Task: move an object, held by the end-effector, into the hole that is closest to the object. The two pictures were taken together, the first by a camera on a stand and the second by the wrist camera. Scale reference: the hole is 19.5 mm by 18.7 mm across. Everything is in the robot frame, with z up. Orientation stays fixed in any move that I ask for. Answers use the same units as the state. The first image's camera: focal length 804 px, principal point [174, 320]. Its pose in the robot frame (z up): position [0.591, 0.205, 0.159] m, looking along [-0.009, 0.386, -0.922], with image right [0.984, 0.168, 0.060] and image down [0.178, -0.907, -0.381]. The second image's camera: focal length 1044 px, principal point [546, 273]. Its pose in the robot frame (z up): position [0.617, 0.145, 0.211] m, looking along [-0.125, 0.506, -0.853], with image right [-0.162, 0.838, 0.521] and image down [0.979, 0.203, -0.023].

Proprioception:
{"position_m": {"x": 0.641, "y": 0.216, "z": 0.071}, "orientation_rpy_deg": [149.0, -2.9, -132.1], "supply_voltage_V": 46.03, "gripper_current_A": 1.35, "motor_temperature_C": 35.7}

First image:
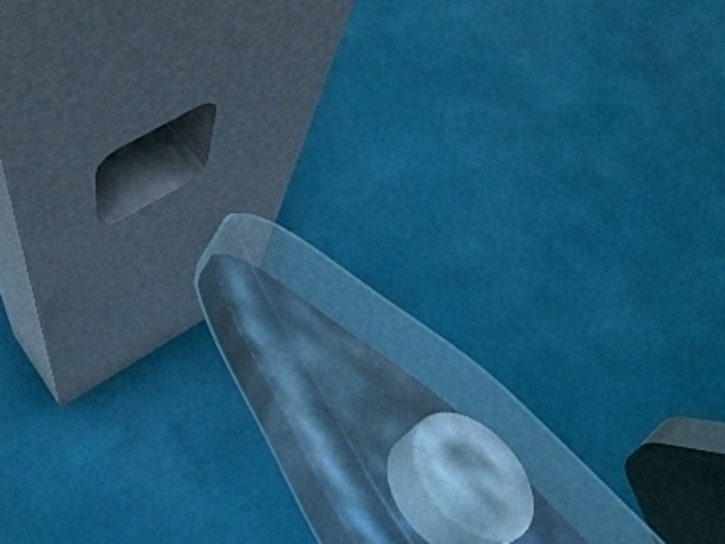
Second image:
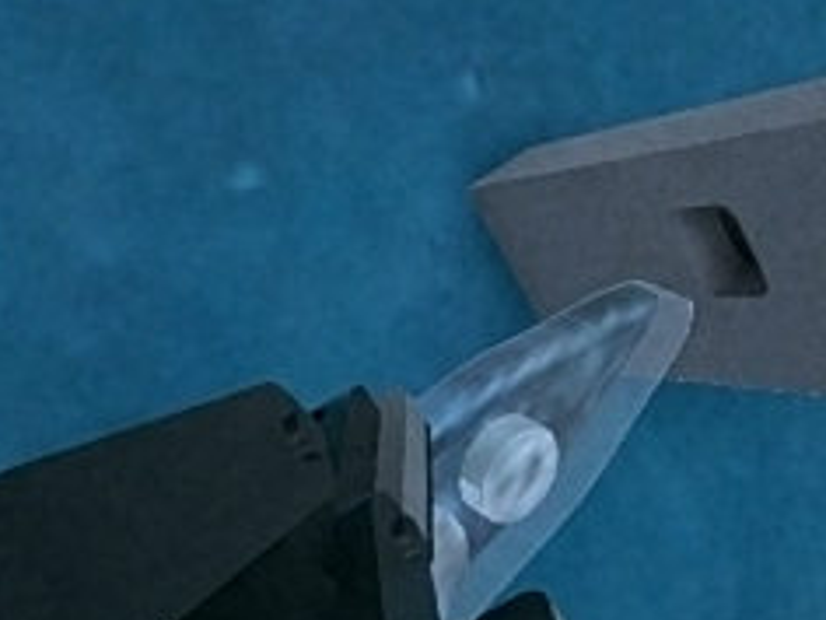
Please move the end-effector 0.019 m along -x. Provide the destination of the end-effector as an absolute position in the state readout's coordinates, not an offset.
{"x": 0.622, "y": 0.216, "z": 0.071}

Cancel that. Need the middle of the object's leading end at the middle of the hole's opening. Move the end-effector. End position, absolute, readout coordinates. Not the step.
{"x": 0.631, "y": 0.226, "z": 0.071}
